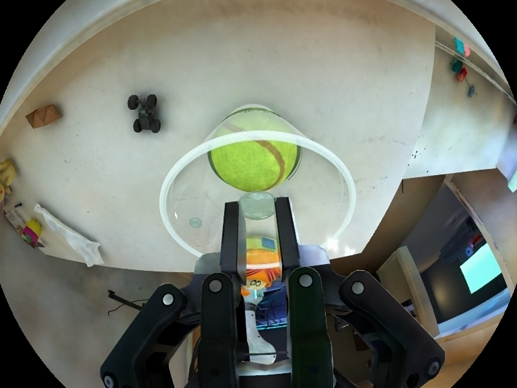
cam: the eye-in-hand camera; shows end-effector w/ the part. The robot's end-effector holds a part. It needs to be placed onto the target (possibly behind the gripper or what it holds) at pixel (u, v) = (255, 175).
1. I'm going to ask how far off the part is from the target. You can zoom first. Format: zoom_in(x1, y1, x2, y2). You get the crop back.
zoom_in(190, 140, 290, 240)
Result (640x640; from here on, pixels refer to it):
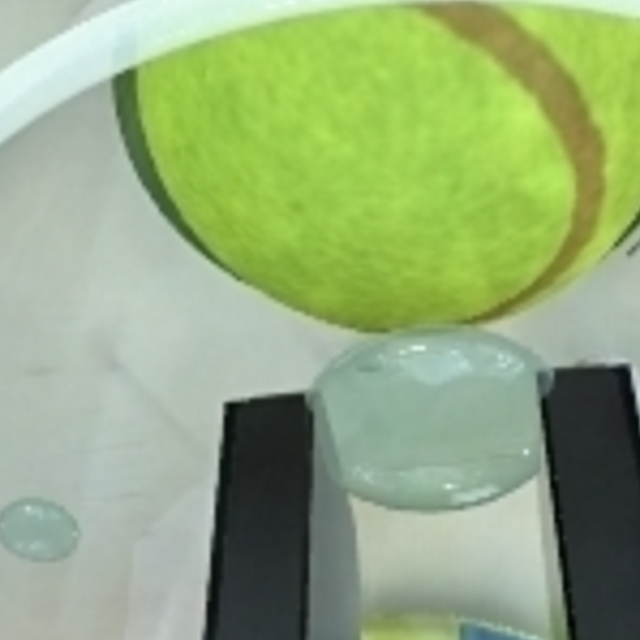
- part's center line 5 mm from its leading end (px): (435, 444)
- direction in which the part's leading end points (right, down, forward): [-0.05, -0.78, 0.62]
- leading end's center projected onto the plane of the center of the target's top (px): (418, 197)
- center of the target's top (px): (422, 228)
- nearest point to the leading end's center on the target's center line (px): (437, 424)
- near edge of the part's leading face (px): (426, 310)

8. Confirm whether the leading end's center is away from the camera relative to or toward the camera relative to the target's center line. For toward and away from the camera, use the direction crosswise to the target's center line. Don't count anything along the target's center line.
toward

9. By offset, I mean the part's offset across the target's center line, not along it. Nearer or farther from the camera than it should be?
nearer
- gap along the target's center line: 26.1 mm

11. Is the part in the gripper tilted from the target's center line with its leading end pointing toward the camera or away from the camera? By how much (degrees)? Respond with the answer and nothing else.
8 degrees toward
